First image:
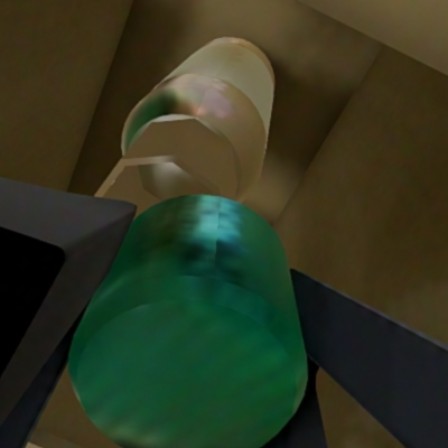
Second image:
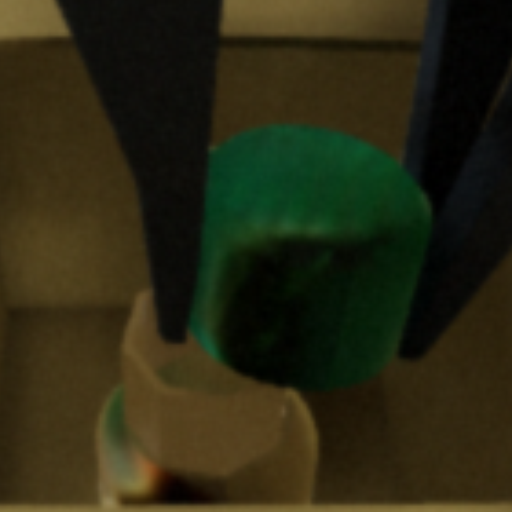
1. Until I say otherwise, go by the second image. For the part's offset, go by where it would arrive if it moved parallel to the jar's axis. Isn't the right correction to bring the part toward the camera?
No
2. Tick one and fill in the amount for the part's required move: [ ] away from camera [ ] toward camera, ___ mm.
Away from camera, 1 mm
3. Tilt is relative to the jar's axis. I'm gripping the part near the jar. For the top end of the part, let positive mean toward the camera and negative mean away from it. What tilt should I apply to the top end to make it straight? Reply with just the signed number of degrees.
7
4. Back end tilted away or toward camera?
away
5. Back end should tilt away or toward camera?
toward
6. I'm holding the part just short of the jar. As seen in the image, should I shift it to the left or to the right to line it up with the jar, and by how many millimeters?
To the left, 12 mm
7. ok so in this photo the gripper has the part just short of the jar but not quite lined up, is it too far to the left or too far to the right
too far to the right
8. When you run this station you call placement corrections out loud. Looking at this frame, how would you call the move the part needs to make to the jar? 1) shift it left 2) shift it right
1
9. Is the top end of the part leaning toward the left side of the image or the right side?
Right side
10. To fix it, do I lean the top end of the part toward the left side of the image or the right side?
Left side
